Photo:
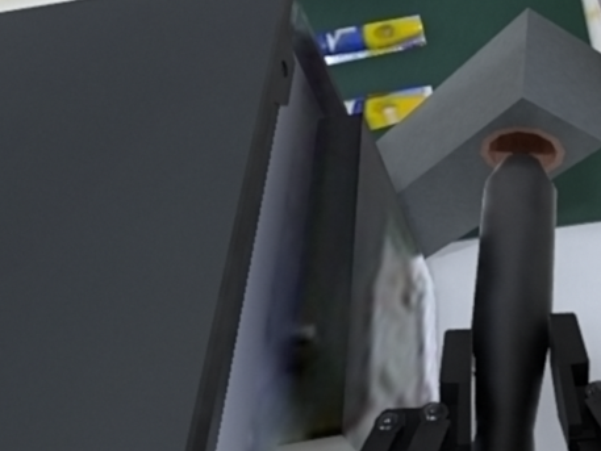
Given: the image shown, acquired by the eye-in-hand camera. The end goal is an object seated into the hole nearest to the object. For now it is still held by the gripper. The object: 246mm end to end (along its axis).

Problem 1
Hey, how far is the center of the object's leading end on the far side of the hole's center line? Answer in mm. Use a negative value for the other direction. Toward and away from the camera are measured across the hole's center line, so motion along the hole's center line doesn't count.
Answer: -5.4
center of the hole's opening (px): (522, 152)
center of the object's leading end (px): (521, 165)
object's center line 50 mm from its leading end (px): (512, 315)
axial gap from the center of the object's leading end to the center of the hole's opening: 8.8 mm
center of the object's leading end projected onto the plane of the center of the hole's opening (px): (522, 143)
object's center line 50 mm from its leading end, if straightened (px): (512, 316)
